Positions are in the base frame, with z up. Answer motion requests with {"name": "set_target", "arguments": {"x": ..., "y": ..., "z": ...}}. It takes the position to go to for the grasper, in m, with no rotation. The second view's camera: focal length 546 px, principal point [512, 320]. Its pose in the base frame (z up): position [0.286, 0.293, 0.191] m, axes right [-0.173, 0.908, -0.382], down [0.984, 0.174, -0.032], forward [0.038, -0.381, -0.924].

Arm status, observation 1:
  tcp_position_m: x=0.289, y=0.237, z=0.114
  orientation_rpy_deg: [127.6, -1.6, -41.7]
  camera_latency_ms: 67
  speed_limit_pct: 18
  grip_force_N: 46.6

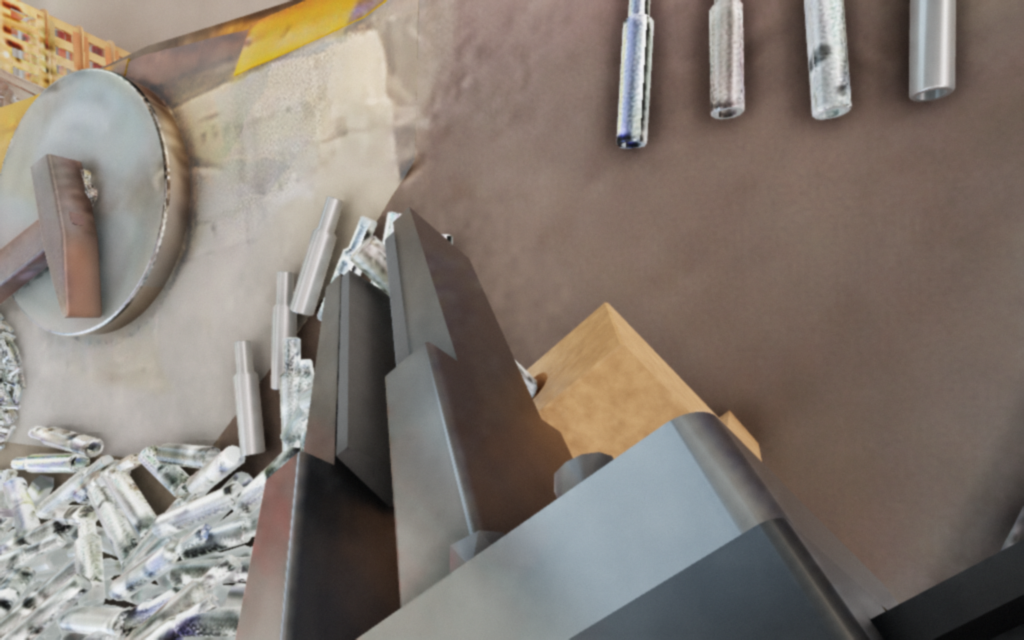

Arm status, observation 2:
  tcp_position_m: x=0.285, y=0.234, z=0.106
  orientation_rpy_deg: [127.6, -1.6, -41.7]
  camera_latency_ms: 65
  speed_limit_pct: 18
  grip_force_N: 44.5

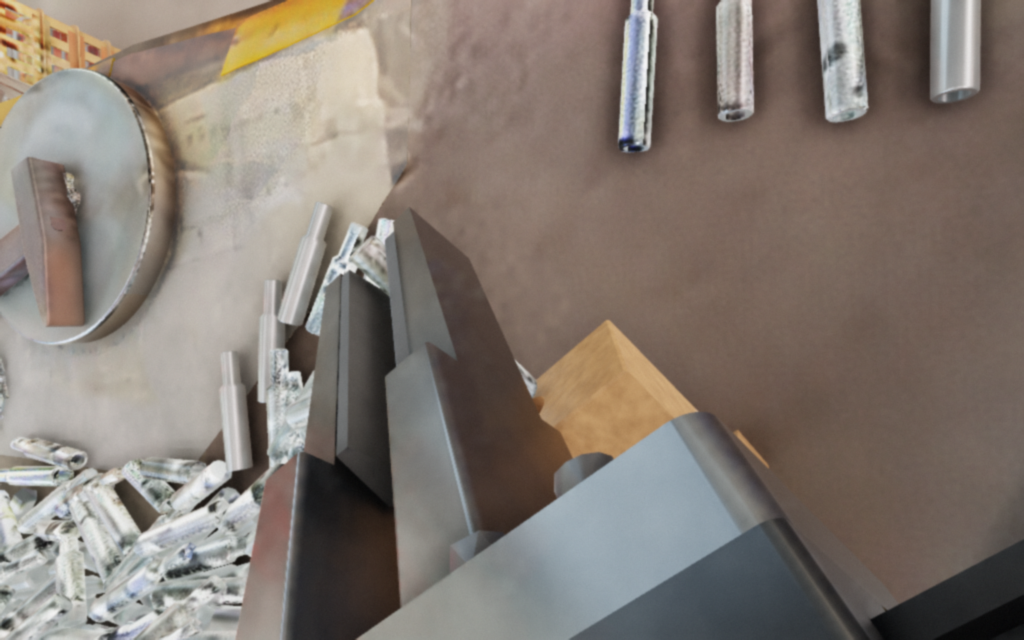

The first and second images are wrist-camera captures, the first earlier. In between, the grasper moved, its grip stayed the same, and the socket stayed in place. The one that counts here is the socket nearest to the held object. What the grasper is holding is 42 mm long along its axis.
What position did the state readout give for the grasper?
x=0.285, y=0.234, z=0.106
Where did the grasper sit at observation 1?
x=0.289, y=0.237, z=0.114
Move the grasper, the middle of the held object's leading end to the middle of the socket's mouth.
{"name": "set_target", "arguments": {"x": 0.287, "y": 0.237, "z": 0.111}}
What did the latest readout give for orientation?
[127.6, -1.6, -41.7]
